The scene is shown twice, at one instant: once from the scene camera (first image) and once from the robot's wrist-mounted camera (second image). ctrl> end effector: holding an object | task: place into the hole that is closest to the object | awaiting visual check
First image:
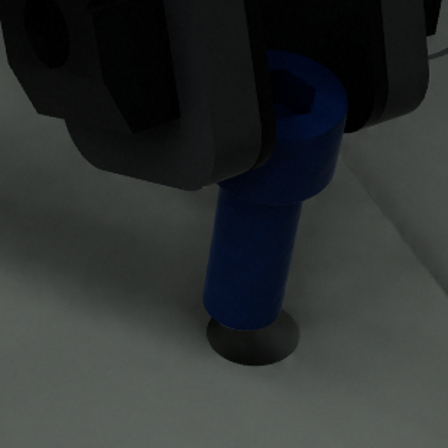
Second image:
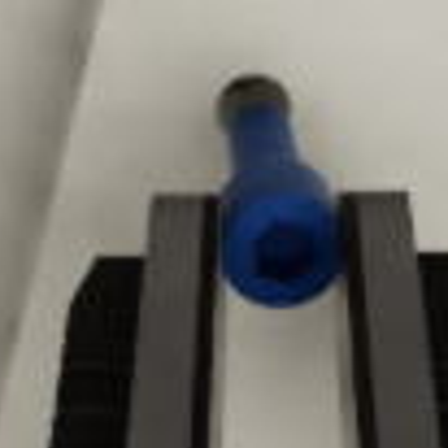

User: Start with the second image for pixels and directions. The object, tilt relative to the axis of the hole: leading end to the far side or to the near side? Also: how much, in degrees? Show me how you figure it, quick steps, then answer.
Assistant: Leading end at (259, 132)
20 mm back along its center line: (276, 217)
If it were straight, that would be at (281, 235)
The difference has a component of 17.8 px to the near side
At about 8.34 px/mm, that's 17.8 / 8.34 = 2.1 mm
Its tail end leans asin(2.1 / 20) = 6° that way, so its leading end points to the far side
Answer: far side, 6°

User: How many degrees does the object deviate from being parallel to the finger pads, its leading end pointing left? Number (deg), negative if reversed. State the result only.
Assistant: 5

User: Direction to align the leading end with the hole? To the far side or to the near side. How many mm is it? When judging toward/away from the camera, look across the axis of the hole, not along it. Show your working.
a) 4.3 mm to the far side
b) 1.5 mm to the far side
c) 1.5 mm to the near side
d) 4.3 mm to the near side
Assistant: The second image: leading end at (259, 132), hole at (253, 109)
The first image: leading end at (241, 304), hole at (253, 332)
Let g be the gap along the axis, d the offset away from the second image's camera, and s the offset to the right in the second image
s ≈ 0.1 mm
In the second image it looks 2.7 mm out along the axis: 0.51 g + 0.86 d = 2.7
In the first image it looks 2.6 mm out along the axis: 0.73 g + 0.42 d - 0.54 s = 2.6
Solving: g = 2.8 mm, d = 1.5 mm
Answer: c

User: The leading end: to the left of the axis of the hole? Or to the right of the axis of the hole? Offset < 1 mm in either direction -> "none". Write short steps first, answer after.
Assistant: Leading end at (259, 132), hole at (253, 109)
Gap along the axis ≈ 2.8 mm
Pushed straight in, it lands at (256, 120)
Its miss has a component of 1.0 px right
Scale that way ≈ 8.45 px/mm
Offset = 1.0 / 8.45 = 0.1 mm
Answer: none
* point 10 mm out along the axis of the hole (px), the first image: (257, 254)
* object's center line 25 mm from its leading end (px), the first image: (276, 107)
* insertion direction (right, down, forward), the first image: [-0.03, 0.76, 0.65]
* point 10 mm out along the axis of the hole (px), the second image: (262, 155)
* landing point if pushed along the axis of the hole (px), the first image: (240, 325)
